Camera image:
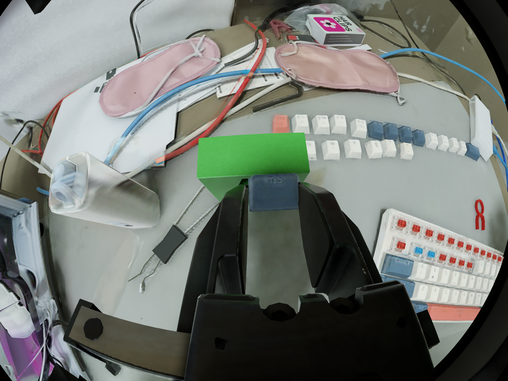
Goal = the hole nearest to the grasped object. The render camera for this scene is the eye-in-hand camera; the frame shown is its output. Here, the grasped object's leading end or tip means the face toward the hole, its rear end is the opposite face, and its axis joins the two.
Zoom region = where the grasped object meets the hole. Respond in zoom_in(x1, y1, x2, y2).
zoom_in(200, 110, 350, 260)
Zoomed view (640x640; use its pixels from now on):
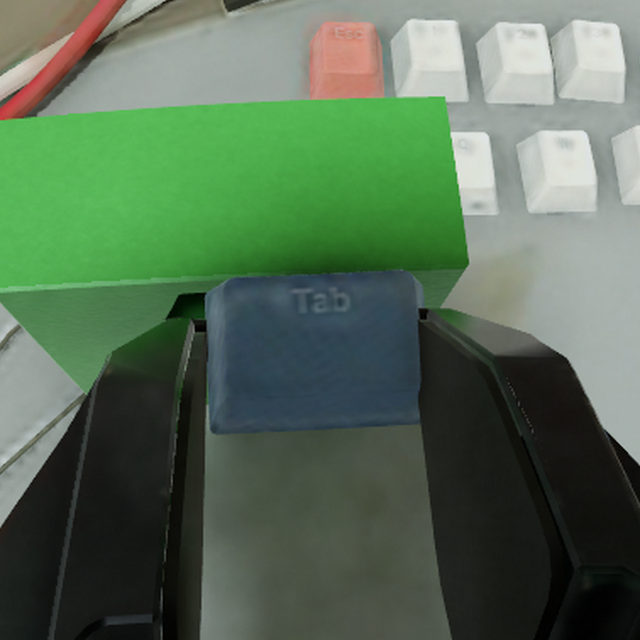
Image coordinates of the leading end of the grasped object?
(316, 276)
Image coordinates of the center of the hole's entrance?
(273, 302)
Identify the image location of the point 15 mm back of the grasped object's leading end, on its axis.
(324, 399)
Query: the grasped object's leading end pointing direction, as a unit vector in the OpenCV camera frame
[-0.04, -0.98, 0.19]
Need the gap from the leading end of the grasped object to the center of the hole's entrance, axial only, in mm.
1.1 mm
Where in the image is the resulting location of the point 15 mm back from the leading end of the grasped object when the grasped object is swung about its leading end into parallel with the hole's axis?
(325, 397)
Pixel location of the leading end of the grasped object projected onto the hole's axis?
(273, 310)
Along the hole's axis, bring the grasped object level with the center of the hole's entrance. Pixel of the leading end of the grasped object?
(315, 267)
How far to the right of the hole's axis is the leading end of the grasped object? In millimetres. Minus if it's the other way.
+5.8
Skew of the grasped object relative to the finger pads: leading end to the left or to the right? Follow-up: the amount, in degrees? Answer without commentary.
left, 2°
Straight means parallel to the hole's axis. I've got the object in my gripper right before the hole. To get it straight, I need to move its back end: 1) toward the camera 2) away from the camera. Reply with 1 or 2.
1
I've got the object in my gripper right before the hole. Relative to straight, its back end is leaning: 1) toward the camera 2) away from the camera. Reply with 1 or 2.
2
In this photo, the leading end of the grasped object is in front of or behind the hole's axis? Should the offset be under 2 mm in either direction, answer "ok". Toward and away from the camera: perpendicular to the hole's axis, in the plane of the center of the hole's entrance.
in front
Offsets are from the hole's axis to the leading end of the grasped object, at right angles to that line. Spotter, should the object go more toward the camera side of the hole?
No
